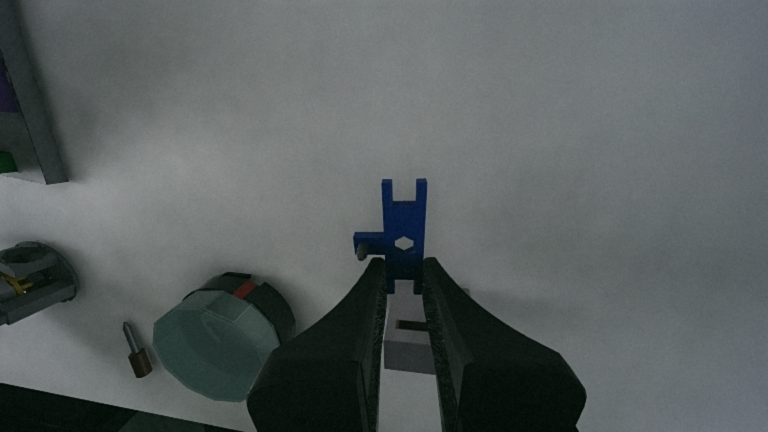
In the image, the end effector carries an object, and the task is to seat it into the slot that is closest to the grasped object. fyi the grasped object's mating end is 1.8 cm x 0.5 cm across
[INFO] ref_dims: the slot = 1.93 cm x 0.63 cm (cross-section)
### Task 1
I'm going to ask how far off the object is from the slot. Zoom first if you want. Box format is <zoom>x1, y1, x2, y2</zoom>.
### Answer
<zoom>260, 150, 510, 400</zoom>
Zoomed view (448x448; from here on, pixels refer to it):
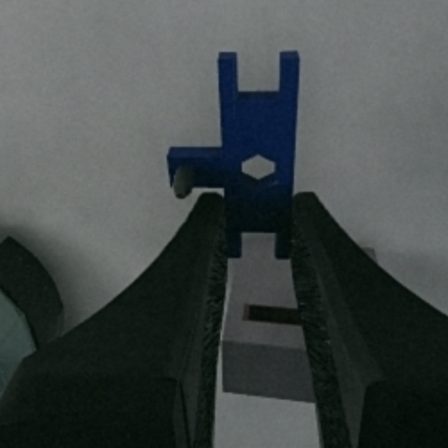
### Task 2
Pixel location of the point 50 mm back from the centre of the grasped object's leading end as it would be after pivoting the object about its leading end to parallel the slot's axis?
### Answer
(258, 87)
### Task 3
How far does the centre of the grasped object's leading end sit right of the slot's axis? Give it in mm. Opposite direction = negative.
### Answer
-6.6
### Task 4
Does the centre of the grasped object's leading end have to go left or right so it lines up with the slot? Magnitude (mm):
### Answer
Right, 6.6 mm
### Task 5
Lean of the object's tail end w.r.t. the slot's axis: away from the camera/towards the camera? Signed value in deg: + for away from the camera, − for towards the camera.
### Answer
-10.8
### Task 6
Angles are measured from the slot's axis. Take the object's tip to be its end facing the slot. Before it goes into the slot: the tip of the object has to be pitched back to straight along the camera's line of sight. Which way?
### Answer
Toward the lens
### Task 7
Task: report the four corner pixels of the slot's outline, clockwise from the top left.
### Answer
(249, 305), (309, 310), (310, 325), (247, 319)
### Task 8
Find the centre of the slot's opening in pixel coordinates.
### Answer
(278, 315)
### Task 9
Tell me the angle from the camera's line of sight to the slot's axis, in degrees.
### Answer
46.7 degrees
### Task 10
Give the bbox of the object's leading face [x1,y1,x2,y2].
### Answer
[226, 245, 289, 260]
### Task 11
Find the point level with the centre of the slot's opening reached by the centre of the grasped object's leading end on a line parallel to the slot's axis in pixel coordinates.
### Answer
(257, 322)
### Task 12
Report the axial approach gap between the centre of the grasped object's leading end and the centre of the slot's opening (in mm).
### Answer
25.8 mm
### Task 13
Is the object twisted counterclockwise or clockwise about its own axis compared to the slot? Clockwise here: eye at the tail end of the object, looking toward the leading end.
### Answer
Counterclockwise
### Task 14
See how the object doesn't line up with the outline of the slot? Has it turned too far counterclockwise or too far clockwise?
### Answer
counterclockwise
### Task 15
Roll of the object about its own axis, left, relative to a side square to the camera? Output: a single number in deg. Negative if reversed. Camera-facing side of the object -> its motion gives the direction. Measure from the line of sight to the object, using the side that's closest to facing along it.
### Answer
-0.6
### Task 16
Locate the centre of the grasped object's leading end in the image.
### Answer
(258, 252)
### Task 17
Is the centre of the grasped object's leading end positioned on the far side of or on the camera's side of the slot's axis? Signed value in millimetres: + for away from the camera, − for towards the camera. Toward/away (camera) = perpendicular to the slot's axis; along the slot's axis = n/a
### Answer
-3.7
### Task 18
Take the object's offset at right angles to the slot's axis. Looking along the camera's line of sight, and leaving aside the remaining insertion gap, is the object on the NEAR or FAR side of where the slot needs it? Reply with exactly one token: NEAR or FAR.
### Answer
NEAR
